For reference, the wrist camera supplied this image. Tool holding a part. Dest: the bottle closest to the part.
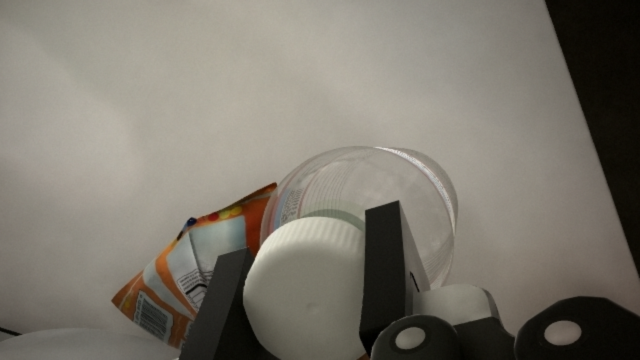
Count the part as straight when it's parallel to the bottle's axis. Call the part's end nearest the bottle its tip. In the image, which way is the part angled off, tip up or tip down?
Tip up
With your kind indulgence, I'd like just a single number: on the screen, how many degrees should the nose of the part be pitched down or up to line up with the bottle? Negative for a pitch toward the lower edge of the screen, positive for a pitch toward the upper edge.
-14.9°
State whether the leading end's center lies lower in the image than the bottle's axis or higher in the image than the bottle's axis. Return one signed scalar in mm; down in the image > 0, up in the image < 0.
-2.9
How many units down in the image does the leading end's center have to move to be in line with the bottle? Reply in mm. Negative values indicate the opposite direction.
2.9
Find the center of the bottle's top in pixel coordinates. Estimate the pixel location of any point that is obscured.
(329, 262)
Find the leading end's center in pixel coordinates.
(320, 281)
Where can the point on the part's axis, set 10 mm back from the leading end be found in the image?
(313, 305)
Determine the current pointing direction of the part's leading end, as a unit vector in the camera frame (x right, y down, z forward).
[0.13, -0.29, 0.95]
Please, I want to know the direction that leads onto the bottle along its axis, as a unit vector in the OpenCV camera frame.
[0.23, -0.03, 0.97]
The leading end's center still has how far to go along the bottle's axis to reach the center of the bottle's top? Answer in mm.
38.4 mm
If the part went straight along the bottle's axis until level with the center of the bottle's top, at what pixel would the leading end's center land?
(353, 252)
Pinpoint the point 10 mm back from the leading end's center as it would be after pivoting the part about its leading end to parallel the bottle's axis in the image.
(308, 291)
